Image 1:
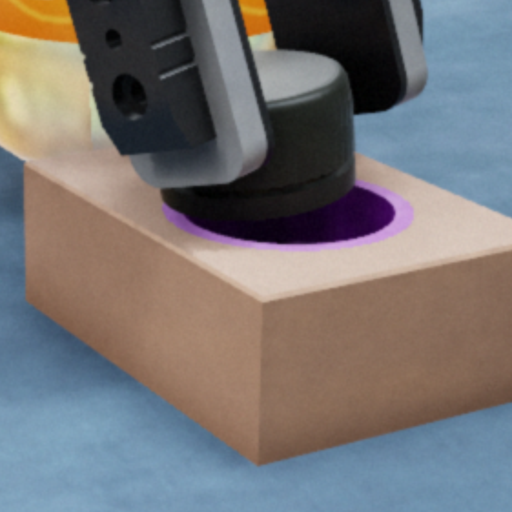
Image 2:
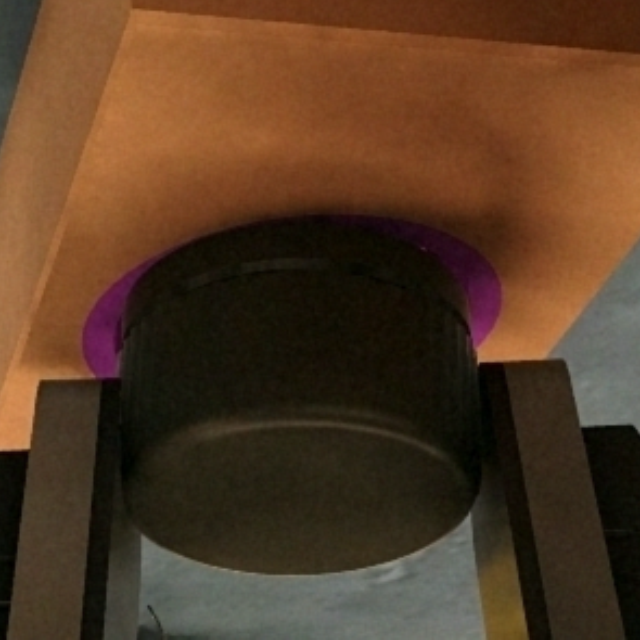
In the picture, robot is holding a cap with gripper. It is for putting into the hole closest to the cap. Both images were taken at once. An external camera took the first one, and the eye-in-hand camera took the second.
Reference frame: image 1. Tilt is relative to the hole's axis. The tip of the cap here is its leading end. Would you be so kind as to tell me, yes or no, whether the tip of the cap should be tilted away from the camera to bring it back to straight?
No

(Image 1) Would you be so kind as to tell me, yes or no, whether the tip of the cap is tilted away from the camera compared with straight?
Yes

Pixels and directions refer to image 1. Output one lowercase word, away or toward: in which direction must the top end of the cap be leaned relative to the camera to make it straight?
away

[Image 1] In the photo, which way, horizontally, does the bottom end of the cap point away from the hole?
Right

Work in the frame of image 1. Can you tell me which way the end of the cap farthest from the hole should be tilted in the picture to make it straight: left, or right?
Right

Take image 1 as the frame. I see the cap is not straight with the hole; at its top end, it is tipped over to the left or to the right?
It is tipped to the left.

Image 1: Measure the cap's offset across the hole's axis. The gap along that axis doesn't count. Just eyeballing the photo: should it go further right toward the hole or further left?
It should go further right.

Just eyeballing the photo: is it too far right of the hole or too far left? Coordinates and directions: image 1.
It's too far left.

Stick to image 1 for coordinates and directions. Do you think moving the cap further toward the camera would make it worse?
No

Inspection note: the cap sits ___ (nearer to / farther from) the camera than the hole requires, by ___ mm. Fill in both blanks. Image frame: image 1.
Farther from, 4 mm
